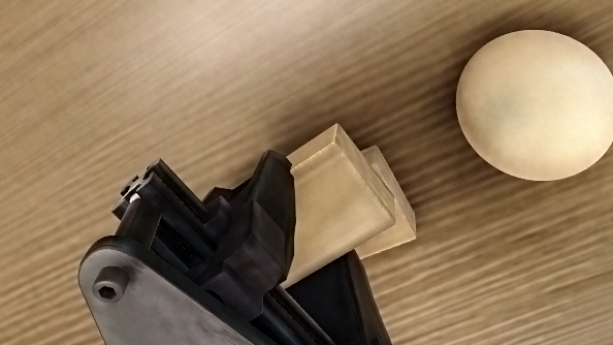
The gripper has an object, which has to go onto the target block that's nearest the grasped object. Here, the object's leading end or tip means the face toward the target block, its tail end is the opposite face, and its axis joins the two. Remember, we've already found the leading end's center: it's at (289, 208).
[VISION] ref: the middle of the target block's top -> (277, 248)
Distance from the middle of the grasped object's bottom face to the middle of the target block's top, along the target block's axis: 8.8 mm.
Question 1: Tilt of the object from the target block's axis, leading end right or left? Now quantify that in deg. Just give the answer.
Left, 1°

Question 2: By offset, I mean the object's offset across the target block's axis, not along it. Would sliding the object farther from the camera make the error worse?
No

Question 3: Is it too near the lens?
Yes

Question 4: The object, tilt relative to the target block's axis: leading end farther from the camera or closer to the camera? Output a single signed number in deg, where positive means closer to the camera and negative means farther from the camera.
-2

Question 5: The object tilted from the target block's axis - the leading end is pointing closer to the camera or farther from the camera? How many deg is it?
Farther, 2°

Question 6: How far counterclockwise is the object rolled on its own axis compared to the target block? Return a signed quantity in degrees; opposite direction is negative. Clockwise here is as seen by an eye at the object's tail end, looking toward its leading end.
+8

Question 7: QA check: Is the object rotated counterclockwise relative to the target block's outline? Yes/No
Yes
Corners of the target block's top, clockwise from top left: (151, 256), (375, 162), (419, 239), (193, 322)
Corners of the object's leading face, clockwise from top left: (191, 219), (337, 121), (395, 196), (246, 286)
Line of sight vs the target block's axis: 39°
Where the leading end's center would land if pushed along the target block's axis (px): (294, 193)
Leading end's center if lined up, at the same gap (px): (272, 265)
